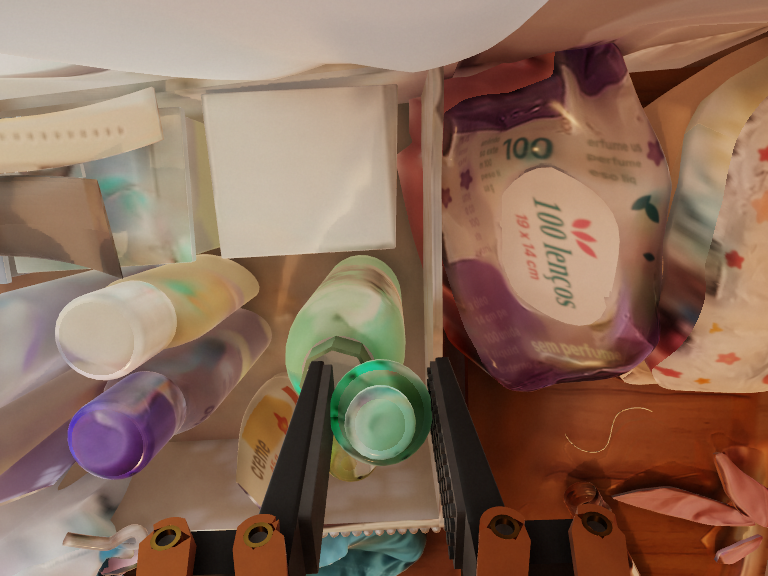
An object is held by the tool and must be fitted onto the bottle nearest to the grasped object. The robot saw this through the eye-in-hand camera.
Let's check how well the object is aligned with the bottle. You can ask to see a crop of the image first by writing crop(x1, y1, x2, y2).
crop(220, 280, 500, 560)
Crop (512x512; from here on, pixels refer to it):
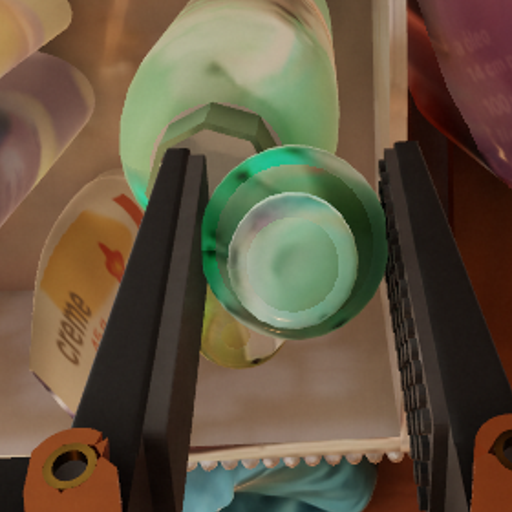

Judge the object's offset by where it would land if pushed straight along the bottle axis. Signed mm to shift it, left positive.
17.6 mm

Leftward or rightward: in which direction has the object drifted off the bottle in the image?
Rightward

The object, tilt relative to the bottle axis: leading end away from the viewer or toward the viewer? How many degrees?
away, 18.1 degrees

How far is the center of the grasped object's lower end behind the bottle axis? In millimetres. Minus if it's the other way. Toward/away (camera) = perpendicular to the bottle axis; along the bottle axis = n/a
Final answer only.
1.4

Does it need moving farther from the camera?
No.

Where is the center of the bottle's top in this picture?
[213, 187]

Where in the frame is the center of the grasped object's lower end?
[294, 232]

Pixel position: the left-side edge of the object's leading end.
[209, 217]

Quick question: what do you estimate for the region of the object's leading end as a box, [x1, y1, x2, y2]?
[208, 144, 381, 321]

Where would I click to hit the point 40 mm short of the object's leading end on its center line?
[292, 262]

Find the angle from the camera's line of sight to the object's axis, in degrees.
6.3 degrees

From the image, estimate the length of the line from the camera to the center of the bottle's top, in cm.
19.0 cm

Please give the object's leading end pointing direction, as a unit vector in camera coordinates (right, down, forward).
[0.00, 0.13, 0.99]

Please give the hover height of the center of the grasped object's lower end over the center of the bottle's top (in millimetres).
11.8 mm

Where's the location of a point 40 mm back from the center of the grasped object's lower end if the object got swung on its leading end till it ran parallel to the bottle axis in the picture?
[288, 345]

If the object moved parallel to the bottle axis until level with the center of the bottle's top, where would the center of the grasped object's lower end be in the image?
[296, 208]
